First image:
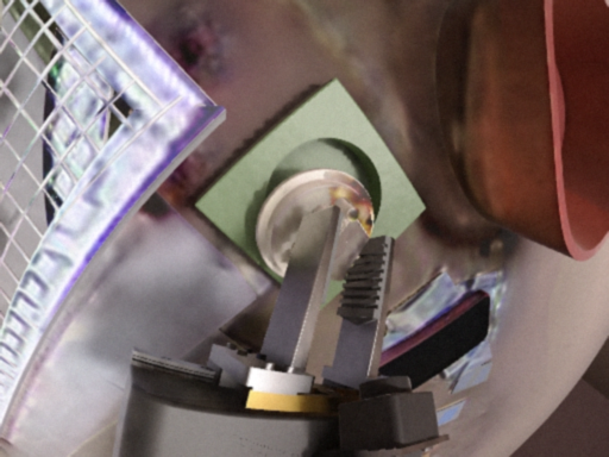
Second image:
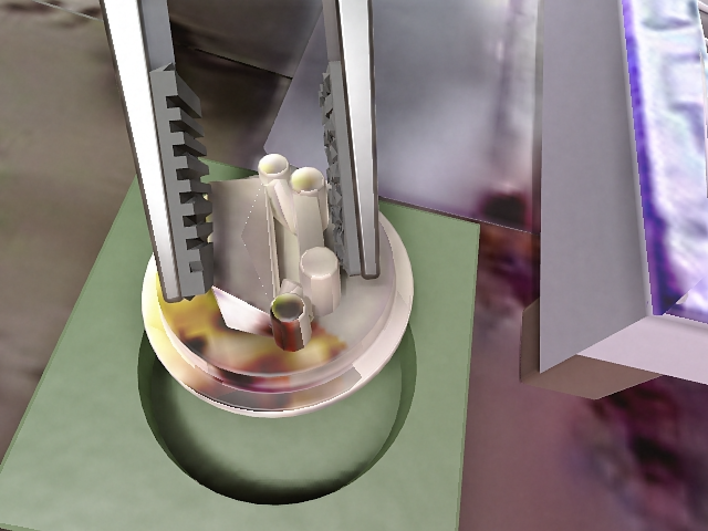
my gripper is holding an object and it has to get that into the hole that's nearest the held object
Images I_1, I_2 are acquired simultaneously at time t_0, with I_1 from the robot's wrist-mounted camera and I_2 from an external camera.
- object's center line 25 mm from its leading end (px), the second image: [271, 232]
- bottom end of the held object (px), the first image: [316, 227]
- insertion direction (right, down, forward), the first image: [-0.26, -0.30, 0.92]
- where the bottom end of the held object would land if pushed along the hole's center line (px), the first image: [312, 223]
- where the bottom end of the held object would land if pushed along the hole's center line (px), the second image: [280, 297]
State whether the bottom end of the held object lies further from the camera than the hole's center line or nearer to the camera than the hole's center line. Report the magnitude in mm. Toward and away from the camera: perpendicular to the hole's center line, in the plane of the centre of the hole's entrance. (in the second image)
further, 15.6 mm
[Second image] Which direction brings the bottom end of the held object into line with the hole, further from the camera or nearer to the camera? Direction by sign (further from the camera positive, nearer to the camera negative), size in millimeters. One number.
-15.6
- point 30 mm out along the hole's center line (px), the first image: [348, 213]
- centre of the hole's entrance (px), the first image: [327, 200]
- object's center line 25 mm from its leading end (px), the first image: [334, 249]
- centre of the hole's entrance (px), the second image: [283, 353]
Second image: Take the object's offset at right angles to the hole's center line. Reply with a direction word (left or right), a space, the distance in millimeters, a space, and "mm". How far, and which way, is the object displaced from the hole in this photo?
left 2.0 mm
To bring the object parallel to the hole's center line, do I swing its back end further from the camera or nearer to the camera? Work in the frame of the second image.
nearer
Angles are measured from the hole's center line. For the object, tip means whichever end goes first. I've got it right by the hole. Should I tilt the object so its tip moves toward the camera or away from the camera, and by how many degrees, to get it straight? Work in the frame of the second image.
Tip away from the camera, 4°
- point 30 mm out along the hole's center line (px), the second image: [287, 312]
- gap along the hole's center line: 7.0 mm
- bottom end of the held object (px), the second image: [281, 286]
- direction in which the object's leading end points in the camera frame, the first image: [-0.31, -0.42, 0.85]
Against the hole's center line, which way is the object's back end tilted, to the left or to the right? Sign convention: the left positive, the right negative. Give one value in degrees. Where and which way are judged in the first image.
-3
